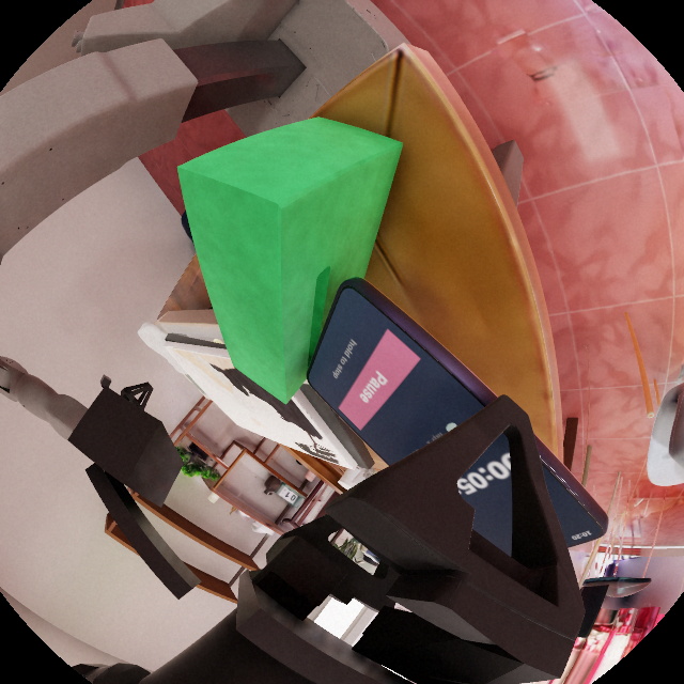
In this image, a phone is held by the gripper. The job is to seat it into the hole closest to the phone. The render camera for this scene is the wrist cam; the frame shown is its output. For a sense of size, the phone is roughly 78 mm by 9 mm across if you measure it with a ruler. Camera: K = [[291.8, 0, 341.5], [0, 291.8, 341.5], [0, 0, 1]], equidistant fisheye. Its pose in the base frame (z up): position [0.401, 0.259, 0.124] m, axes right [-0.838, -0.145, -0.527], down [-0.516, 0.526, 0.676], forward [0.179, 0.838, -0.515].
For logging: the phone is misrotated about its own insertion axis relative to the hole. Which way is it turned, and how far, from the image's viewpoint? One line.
clockwise 13 degrees
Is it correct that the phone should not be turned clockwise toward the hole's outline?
Yes
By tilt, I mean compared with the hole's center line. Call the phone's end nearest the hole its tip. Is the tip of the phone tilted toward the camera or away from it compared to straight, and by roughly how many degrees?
Away from the camera, 8°
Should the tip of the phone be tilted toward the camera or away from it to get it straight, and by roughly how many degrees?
Toward the camera, 8°
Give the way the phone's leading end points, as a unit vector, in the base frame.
[0.97, 0.01, -0.24]
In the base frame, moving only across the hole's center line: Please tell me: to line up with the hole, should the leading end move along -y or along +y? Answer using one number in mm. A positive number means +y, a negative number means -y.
-2.4
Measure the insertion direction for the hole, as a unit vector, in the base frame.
[1.00, 0.00, 0.00]
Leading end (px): (324, 333)
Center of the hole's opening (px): (316, 327)
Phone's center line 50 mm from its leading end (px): (398, 404)
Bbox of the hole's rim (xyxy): [307, 265, 329, 369]
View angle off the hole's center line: 74°
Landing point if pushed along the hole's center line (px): (317, 328)
